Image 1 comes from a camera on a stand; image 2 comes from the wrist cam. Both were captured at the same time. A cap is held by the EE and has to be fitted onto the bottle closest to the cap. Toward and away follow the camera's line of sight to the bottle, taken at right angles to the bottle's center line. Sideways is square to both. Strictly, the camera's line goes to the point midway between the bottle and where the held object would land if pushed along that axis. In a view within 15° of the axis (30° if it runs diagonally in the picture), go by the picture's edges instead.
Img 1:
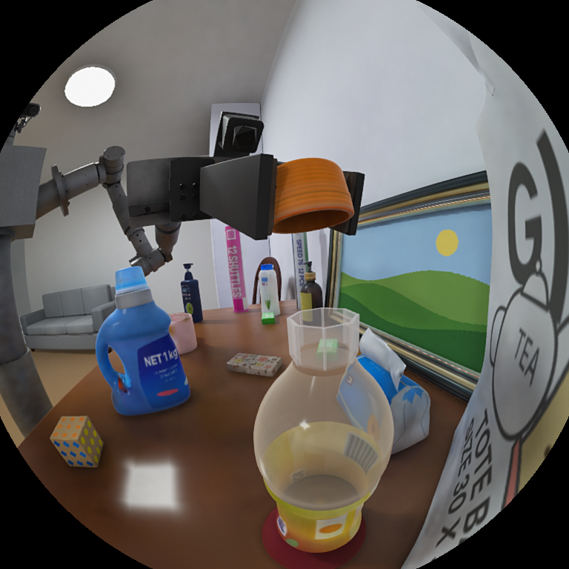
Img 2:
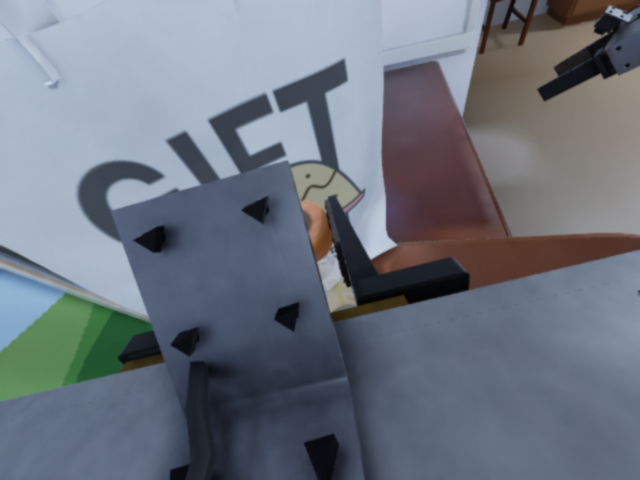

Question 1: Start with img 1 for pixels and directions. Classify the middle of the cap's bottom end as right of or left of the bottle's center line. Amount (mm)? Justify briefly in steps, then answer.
Bottom at [311, 222], bottle at [323, 316]
Gap along the axis ≈ 33.8 mm
Pushed straight on, it lands at [317, 315]
Its miss has a component of 6.0 px left
Scale that way ≈ 2.72 px/mm
Offset = 6.0 / 2.72 = 2.2 mm
Final answer: left, 2.2 mm

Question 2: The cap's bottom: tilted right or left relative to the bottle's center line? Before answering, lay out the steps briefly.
Bottom at [311, 222]
10 mm back along its center line: [305, 197]
If it were straight, that would be at [308, 196]
The difference has a component of 2.9 px left
At about 2.74 px/mm, that's 2.9 / 2.74 = 1.1 mm
Its top leans asin(1.1 / 10) = 6° that way, so its bottom points right
Final answer: right

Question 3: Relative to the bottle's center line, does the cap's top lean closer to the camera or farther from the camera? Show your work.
If it were straight, the cap would be seen about 98° from end-on
It's seen about 103° from end-on
Its top leans 103 - 98 = 5° farther from the camera, so its bottom points closer to the camera
Final answer: farther

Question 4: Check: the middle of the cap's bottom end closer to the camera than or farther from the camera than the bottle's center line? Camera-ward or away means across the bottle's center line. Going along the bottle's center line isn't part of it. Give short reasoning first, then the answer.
Img 1: bottom at [311, 222], bottle at [323, 316]
Img 2: bottom at [306, 240], bottle at [318, 265]
Let g be the gap along the axis, d the offset away from img 1's camera, and s the offset to the right in img 1
s ≈ -2.2 mm
In img 1 it looks 33.0 mm out along the axis: 0.96 g + 0.29 d = 33.0
In img 2 it looks -0.2 mm across the axis (right is positive): -0.78 d - 0.62 s = -0.2
Solving: g = 33.8 mm, d = 2.0 mm
Final answer: farther

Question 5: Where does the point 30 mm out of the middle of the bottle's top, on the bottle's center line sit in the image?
[318, 232]

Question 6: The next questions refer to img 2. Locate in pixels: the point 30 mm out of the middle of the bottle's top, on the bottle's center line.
[306, 240]

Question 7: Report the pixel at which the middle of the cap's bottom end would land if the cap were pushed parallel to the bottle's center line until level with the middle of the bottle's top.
[320, 268]
